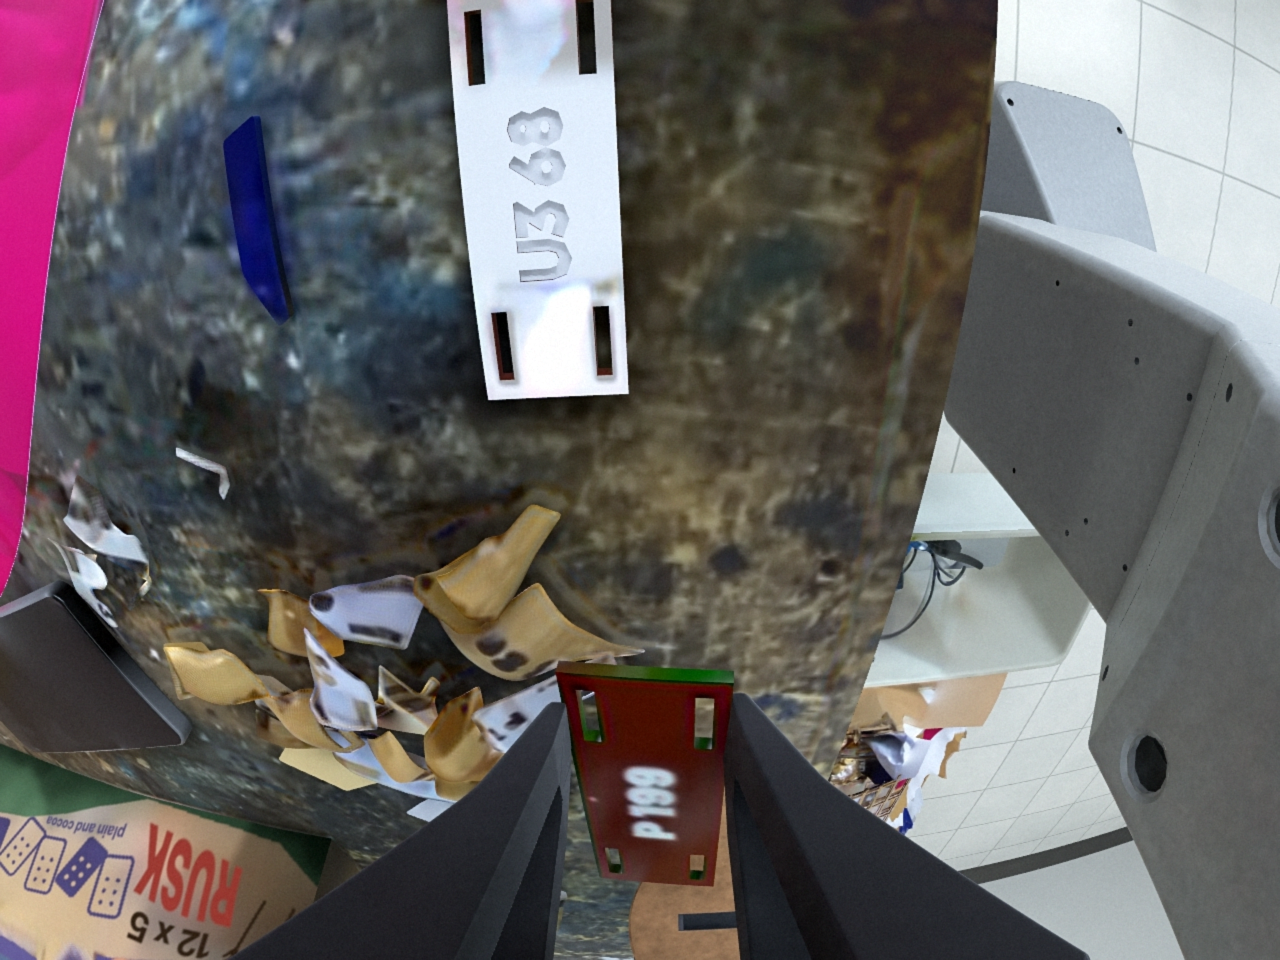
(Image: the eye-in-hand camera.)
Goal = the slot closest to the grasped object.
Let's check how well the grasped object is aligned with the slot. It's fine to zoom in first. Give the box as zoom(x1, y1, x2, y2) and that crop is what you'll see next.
zoom(430, 500, 890, 960)
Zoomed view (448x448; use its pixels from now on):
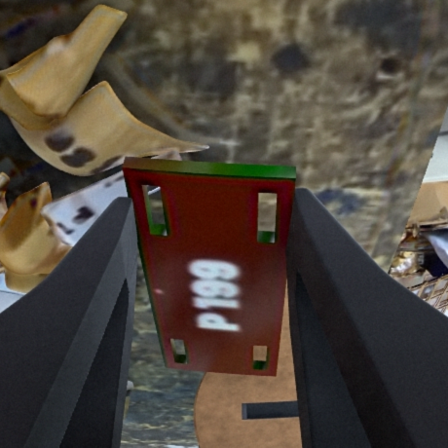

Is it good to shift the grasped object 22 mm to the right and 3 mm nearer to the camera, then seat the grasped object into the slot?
No. Twist the grasped object 6.2 degrees anticlockwise, as seen from its back end. Then make that move, and guide it straight in.
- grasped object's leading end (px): (220, 368)
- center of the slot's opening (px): (301, 408)
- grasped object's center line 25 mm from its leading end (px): (218, 325)
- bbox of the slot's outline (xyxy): [246, 396, 356, 418]
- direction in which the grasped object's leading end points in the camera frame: [0.04, 0.86, 0.51]
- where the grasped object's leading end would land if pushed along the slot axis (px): (224, 399)
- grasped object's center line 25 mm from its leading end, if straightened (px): (216, 325)
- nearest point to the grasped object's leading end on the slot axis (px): (306, 378)
